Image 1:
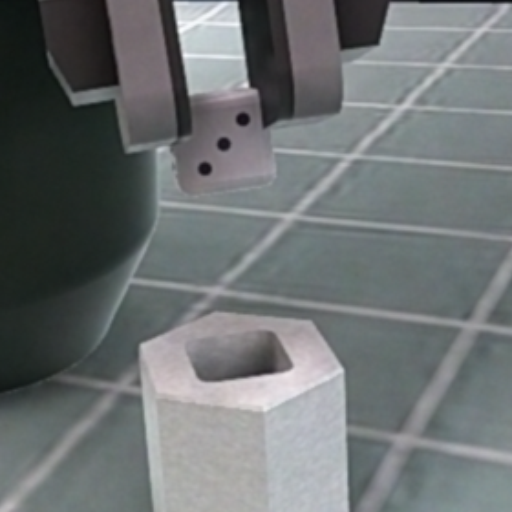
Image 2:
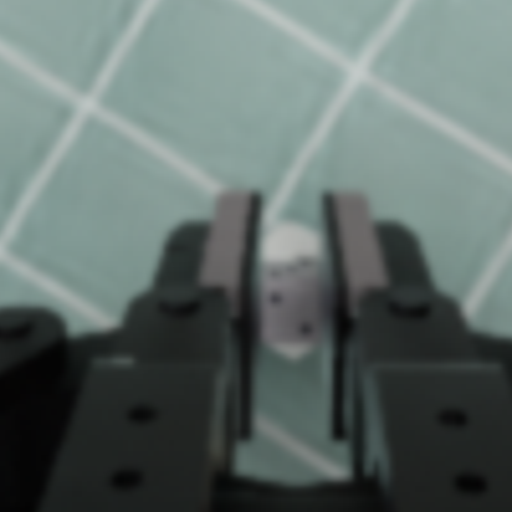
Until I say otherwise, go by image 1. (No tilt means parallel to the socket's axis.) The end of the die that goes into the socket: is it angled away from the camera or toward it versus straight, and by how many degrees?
Toward the camera, 14°

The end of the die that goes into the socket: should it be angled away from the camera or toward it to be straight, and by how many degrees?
Away from the camera, 14°

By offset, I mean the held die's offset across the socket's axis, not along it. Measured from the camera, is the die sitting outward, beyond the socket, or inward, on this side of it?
Inward

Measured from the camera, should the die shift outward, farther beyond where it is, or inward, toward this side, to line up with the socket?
Outward

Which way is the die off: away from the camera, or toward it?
toward

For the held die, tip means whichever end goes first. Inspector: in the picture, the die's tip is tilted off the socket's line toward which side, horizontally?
Right
